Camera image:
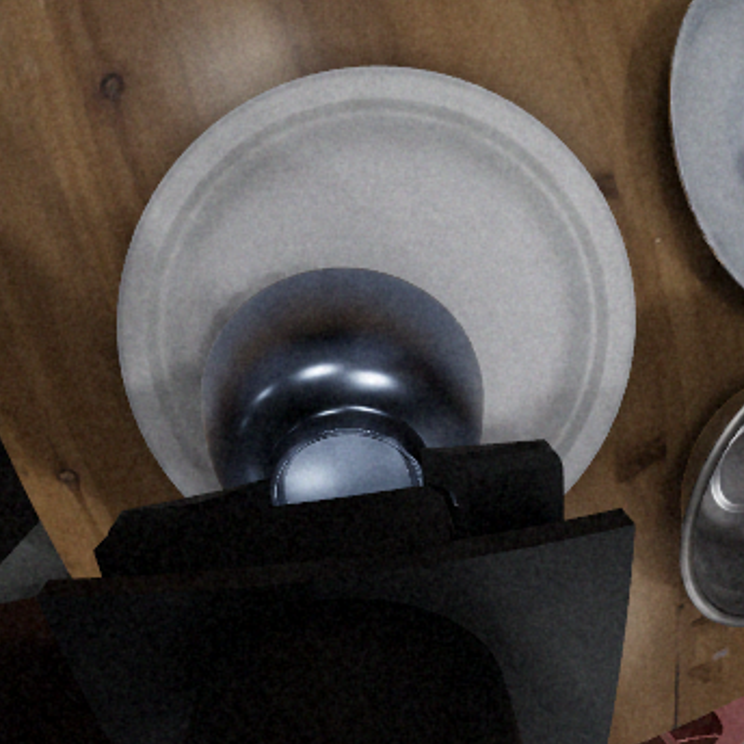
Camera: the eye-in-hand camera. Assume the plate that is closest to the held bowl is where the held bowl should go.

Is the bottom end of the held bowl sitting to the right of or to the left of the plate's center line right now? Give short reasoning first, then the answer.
Leading end at [342, 402], plate at [383, 342]
Gap along the axis ≈ 16.8 mm
Pushed straight in, it lands at [342, 390]
Its miss has a component of 40.7 px left
Scale that way ≈ 2.35 px/mm
Offset = 40.7 / 2.35 = 17.3 mm
So: left

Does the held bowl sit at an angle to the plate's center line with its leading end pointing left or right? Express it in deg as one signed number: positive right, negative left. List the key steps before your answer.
Leading end at [342, 402]
50 mm back along its center line: [347, 476]
If it were straight, that would be at [341, 448]
The difference has a component of 5.5 px right
At about 3.05 px/mm, that's 5.5 / 3.05 = 1.8 mm
Its tail end leans asin(1.8 / 50) = 2° that way, so its leading end points left
So: -2

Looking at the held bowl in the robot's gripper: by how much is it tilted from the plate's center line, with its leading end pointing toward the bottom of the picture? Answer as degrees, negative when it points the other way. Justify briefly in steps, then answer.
Leading end at [342, 402]
50 mm back along its center line: [347, 476]
If it were straight, that would be at [341, 448]
The difference has a component of 29.3 px toward the bottom of the picture
At about 2.8 px/mm, that's 29.3 / 2.8 = 10.5 mm
Its tail end leans asin(10.5 / 50) = 12° that way, so its leading end points toward the top of the picture
So: -12

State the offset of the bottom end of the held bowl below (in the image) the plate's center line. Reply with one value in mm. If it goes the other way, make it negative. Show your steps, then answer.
Leading end at [342, 402], plate at [383, 342]
Gap along the axis ≈ 16.8 mm
Pushed straight in, it lands at [342, 390]
Its miss has a component of 48.0 px toward the bottom of the picture
Scale that way ≈ 2.28 px/mm
Offset = 48.0 / 2.28 = 21.1 mm
So: +21.1

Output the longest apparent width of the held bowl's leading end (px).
278 px

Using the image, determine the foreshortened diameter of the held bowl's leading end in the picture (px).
243 px

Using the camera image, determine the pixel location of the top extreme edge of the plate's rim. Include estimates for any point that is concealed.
[385, 95]

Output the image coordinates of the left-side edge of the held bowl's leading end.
[202, 403]

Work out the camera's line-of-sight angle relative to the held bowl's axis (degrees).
29 degrees

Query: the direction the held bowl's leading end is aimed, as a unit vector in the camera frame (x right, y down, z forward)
[-0.03, -0.44, 0.90]
